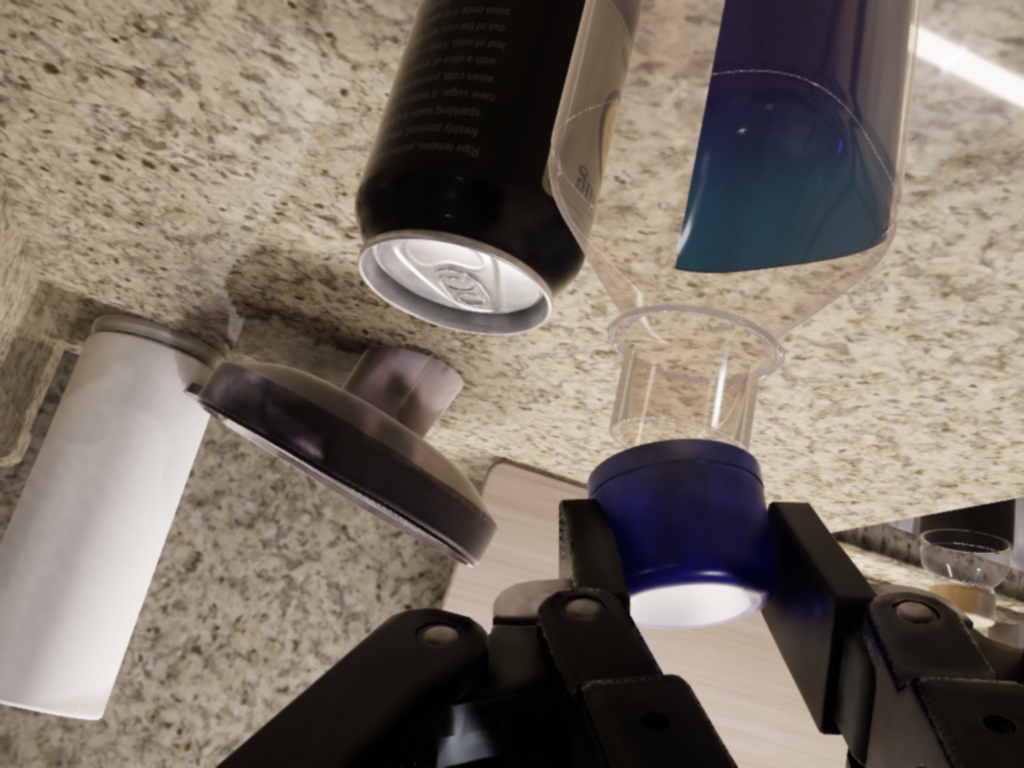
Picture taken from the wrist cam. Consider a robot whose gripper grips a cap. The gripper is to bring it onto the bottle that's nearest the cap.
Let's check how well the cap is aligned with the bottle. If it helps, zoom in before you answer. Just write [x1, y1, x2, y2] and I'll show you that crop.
[520, 380, 820, 680]
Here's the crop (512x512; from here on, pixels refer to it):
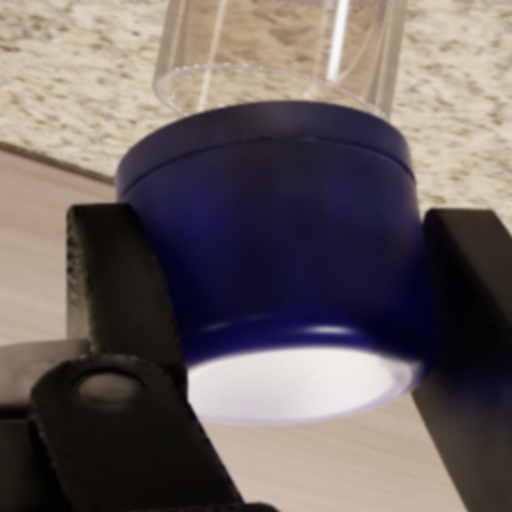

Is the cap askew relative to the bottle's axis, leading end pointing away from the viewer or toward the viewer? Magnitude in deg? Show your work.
If it were straight, the cap would be seen about 73° from end-on
It's seen about 64° from end-on
Its tail end leans 73 - 64 = 9° toward the viewer, so its leading end points away from the viewer
=> away, 9 degrees

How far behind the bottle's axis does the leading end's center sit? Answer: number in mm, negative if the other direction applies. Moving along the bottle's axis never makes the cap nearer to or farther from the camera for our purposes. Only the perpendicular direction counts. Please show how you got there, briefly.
Leading end at [261, 168], bottle at [269, 107]
Gap along the axis ≈ 6.9 mm
Pushed straight on, it lands at [271, 107]
Its miss has a component of 0.6 px toward the viewer
Scale that way ≈ 3.03 px/mm
Offset = 0.6 / 3.03 = 0.2 mm
=> -0.2

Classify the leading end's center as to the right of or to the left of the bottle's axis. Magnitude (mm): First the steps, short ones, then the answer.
Leading end at [261, 168], bottle at [269, 107]
Gap along the axis ≈ 6.9 mm
Pushed straight on, it lands at [271, 107]
Its miss has a component of 2.6 px to the right
Scale that way ≈ 9.57 px/mm
Offset = 2.6 / 9.57 = 0.3 mm
=> right, 0.3 mm

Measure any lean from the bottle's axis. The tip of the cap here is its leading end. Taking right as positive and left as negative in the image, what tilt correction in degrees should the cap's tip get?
15°

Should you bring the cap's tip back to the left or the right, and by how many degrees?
The right, 15°

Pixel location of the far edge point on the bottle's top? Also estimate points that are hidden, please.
[263, 142]

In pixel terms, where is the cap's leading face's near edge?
[266, 99]

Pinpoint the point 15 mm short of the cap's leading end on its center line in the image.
[277, 304]

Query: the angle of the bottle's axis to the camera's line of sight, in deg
71 degrees

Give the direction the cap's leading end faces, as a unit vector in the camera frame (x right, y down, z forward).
[-0.02, -0.85, 0.53]

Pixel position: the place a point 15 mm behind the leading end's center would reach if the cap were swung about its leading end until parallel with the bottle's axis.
[236, 308]

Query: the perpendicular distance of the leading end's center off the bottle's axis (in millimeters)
0.3 mm
